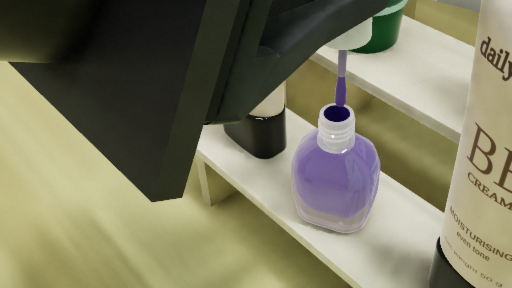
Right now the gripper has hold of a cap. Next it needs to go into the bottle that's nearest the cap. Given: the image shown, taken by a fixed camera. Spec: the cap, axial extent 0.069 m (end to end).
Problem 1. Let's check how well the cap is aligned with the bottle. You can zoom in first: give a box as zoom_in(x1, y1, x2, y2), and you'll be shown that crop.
zoom_in(270, 20, 390, 140)
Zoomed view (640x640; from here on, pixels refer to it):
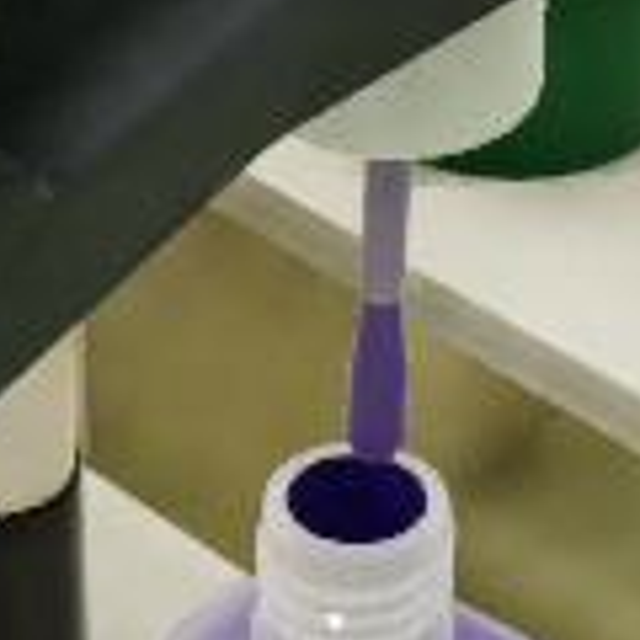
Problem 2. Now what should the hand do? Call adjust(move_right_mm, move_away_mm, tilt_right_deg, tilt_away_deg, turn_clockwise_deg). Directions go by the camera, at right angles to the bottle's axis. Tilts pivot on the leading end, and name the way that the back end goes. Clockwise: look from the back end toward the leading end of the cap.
adjust(-1.1, -1.4, -1, -1, 0)
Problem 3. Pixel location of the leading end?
[374, 450]
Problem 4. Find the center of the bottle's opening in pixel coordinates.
[356, 497]
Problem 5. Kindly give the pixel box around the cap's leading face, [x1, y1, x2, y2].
[343, 432, 405, 470]
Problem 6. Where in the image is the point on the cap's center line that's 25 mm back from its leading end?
[390, 120]
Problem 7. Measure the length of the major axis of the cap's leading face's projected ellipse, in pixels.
62 px
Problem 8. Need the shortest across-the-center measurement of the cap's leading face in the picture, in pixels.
38 px
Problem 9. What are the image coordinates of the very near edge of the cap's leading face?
[373, 470]
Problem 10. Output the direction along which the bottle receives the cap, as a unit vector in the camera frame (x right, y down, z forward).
[0.07, 0.73, 0.68]
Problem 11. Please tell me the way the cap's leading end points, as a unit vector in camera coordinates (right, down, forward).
[0.06, 0.74, 0.67]
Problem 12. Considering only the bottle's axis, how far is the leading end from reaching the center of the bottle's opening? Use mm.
2.8 mm
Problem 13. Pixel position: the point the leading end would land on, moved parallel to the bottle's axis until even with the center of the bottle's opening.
[373, 483]
